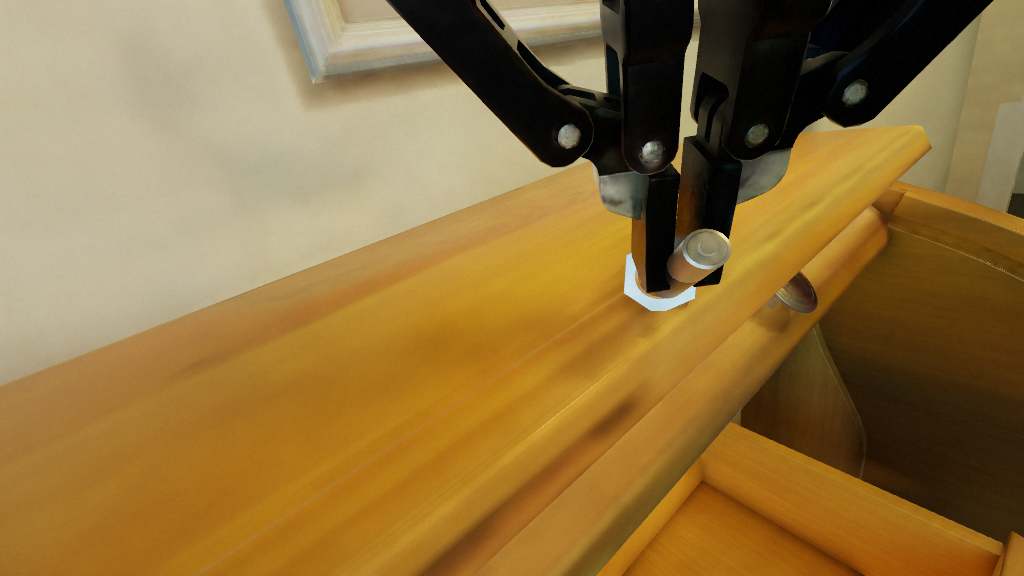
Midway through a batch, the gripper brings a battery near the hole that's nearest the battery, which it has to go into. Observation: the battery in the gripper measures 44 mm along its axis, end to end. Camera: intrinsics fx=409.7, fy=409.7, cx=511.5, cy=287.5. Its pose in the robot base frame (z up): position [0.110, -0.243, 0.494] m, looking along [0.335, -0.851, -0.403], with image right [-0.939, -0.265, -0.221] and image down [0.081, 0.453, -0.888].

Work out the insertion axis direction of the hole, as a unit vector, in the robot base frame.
[0.00, -0.92, -0.39]

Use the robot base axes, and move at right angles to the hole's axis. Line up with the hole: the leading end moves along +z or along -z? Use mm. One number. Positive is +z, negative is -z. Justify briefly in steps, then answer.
Move right ≈ -2.1 mm, along [-0.99, 0.04, -0.10]
Move toward the bottom of the picture ≈ -2.4 mm, along [0.11, 0.39, -0.92]
z: -2.1 × -0.1 + -2.4 × -0.92 = 2.4 mm
Answer: 2.4

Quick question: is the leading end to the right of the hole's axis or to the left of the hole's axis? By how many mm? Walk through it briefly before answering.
Leading end at (666, 284), hole at (659, 276)
Gap along the axis ≈ 3.8 mm
Pushed straight in, it lands at (666, 283)
Its miss has a component of 6.7 px right
Scale that way ≈ 3.12 px/mm
Offset = 6.7 / 3.12 = 2.1 mm
Answer: 2.1 mm right

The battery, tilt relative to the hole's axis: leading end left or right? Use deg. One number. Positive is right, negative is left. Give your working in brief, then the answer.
Leading end at (666, 284)
30 mm back along its center line: (691, 261)
If it were straight, that would be at (669, 291)
The difference has a component of 21.6 px right
At about 4.12 px/mm, that's 21.6 / 4.12 = 5.2 mm
Its rear end leans asin(5.2 / 30) = 10° that way, so its leading end points left
Answer: -10

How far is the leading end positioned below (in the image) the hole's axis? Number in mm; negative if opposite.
2.4

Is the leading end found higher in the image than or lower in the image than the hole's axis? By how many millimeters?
2.4 mm lower

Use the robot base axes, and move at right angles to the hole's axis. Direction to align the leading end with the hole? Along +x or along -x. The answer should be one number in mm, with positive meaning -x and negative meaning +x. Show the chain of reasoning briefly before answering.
Move right ≈ -2.1 mm, along [-0.99, 0.04, -0.10]
Move toward the bottom of the picture ≈ -2.4 mm, along [0.11, 0.39, -0.92]
x: -2.1 × -0.99 + -2.4 × 0.11 = 1.8 mm
Answer: -1.8

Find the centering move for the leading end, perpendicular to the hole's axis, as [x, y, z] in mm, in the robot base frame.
[1.9, -1.0, 2.4]

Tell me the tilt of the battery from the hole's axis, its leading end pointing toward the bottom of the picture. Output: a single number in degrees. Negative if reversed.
15
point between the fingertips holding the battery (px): (671, 269)
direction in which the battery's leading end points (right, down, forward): [0.15, 0.19, 0.97]
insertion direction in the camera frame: [0.33, -0.07, 0.94]
